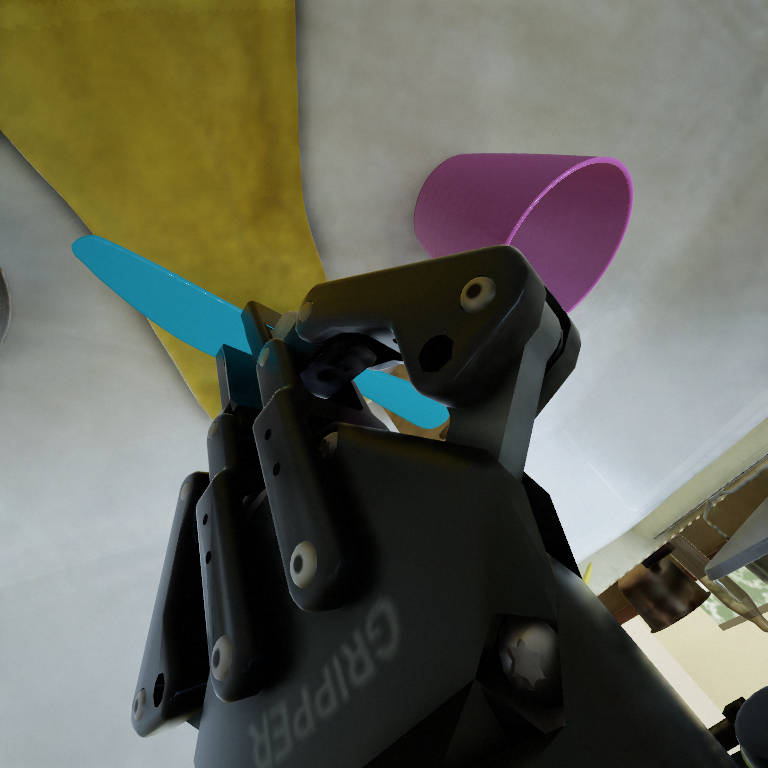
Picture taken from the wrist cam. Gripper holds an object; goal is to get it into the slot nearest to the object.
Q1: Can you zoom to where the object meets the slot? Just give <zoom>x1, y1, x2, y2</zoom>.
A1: <zoom>330, 330, 520, 520</zoom>
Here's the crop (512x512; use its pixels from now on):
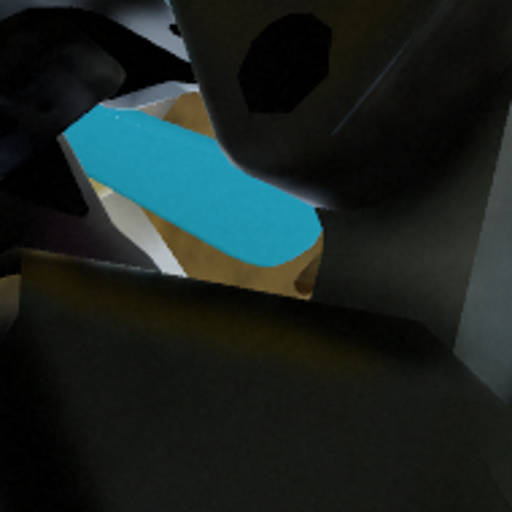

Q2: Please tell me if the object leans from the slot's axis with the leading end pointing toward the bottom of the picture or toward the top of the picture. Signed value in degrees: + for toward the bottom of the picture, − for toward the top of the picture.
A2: 6

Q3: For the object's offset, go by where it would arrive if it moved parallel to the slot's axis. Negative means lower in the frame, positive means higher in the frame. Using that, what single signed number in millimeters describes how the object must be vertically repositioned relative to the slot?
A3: -3 mm

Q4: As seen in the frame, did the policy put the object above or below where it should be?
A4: Above

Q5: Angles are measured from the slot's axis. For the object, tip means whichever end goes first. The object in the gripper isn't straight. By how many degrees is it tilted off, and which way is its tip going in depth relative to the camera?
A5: 7°, tip toward the camera

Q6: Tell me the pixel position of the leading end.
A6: (309, 237)

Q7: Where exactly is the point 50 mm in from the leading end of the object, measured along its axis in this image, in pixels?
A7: (146, 163)

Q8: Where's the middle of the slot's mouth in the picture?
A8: (330, 257)

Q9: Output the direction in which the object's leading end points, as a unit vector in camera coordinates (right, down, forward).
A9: [0.72, 0.34, 0.60]

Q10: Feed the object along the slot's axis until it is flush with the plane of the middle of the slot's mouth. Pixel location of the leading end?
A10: (353, 250)

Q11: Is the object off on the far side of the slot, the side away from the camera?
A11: No
